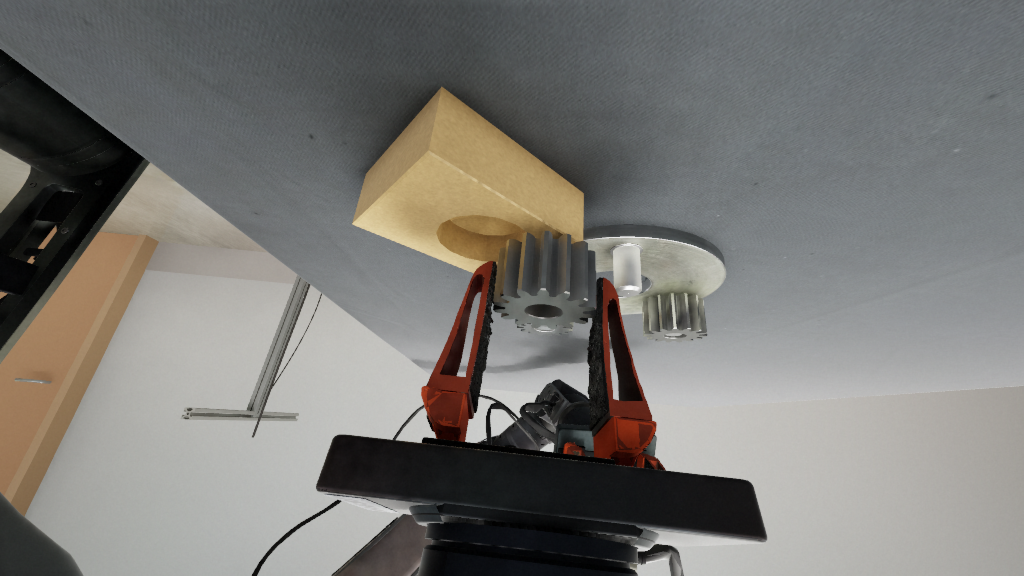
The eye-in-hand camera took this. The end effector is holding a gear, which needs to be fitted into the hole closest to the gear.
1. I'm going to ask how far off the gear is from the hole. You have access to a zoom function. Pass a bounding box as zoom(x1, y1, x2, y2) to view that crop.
zoom(410, 80, 780, 450)
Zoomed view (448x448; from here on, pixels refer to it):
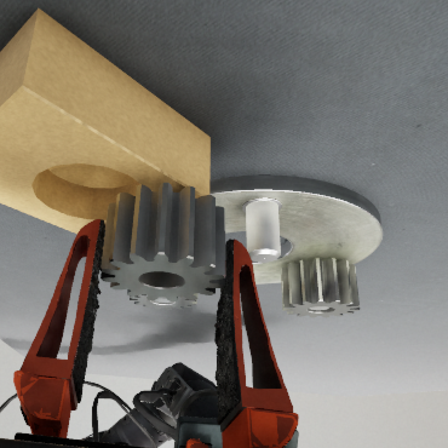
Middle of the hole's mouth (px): (90, 195)
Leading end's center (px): (165, 215)
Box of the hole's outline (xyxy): [32, 164, 147, 220]
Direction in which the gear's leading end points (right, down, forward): [0.09, -0.90, 0.43]
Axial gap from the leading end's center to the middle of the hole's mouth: 7.0 mm
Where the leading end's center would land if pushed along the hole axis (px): (166, 198)
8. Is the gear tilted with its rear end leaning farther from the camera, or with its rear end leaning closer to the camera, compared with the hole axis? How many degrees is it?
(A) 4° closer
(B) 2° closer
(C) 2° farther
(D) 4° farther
A
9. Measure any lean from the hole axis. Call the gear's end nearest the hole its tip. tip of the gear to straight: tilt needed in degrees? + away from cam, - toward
-4°
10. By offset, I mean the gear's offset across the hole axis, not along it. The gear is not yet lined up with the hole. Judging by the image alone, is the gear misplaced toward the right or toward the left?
Toward the right
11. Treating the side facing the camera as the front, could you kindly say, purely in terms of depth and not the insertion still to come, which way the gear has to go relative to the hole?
Toward the back
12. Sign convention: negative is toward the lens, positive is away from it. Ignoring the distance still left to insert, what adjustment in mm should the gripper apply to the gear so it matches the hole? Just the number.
2.8
